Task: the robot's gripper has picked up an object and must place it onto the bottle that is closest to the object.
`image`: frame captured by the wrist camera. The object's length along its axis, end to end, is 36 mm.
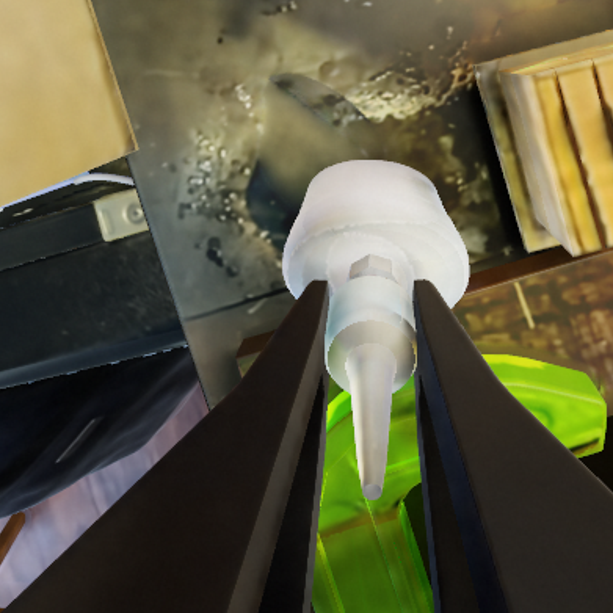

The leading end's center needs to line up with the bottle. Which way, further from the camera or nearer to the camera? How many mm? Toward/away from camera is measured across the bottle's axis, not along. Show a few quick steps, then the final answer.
Leading end at (370, 316), bottle at (373, 296)
Gap along the axis ≈ 15.5 mm
Pushed straight on, it lands at (371, 283)
Its miss has a component of 12.8 px nearer to the camera
Scale that way ≈ 4.73 px/mm
Offset = 12.8 / 4.73 = 2.7 mm
Answer: 2.7 mm further
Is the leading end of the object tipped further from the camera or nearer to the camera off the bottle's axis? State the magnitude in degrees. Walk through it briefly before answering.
If it were straight, the object would be seen about 24° from end-on
It's seen about 34° from end-on
Its back end leans 34 - 24 = 10° further from the camera, so its leading end points nearer to the camera
Answer: 10 degrees nearer
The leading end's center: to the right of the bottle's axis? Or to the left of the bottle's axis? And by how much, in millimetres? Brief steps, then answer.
Leading end at (370, 316), bottle at (373, 296)
Gap along the axis ≈ 15.5 mm
Pushed straight on, it lands at (371, 283)
Its miss has a component of 2.2 px to the left
Scale that way ≈ 4.77 px/mm
Offset = 2.2 / 4.77 = 0.5 mm
Answer: 0.5 mm left
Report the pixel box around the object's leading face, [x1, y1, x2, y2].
[326, 275, 415, 356]
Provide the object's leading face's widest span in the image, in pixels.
89
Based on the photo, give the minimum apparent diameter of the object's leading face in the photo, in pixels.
80
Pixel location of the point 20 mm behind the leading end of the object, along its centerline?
(371, 398)
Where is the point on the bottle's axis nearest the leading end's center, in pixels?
(373, 331)
